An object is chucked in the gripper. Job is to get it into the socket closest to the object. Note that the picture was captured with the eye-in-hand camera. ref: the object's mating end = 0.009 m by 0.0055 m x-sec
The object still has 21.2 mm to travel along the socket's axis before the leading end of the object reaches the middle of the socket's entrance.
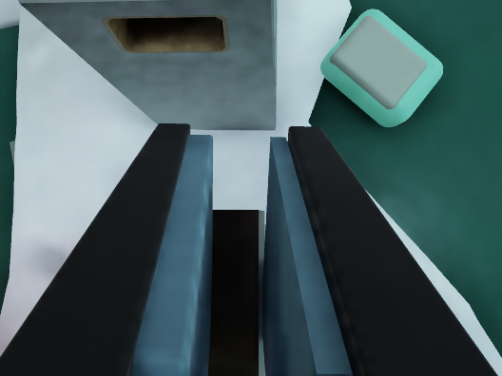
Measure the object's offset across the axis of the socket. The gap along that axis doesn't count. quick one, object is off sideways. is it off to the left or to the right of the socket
to the right
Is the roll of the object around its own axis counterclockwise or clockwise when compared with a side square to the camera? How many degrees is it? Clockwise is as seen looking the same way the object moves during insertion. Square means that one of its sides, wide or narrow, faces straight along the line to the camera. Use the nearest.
Counterclockwise, 21 degrees
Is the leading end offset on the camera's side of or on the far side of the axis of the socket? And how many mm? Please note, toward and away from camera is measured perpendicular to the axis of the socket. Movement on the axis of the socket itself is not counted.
Far side, 13.3 mm
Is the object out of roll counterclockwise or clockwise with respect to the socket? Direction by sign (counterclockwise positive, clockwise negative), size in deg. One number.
+16
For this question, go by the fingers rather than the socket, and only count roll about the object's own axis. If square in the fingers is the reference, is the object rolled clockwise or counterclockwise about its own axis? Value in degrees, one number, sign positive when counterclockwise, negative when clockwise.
+21
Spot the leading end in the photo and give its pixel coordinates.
[234, 210]
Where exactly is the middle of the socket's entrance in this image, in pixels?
[169, 36]
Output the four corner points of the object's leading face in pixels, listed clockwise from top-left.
[199, 209], [257, 209], [267, 211], [213, 210]
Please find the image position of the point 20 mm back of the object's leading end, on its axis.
[231, 353]
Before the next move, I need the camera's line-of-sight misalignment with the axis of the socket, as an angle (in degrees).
68 degrees
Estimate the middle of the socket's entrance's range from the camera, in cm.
6.4 cm
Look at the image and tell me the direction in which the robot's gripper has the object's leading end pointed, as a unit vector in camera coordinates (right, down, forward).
[0.02, -0.99, 0.16]
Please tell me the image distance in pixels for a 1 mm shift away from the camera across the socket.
3.1
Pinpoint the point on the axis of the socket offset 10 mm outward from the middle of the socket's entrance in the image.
[166, 112]
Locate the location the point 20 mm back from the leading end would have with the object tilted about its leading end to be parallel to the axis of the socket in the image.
[230, 353]
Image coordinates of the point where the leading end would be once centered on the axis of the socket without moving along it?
[161, 204]
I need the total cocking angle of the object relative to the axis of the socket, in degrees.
0 degrees
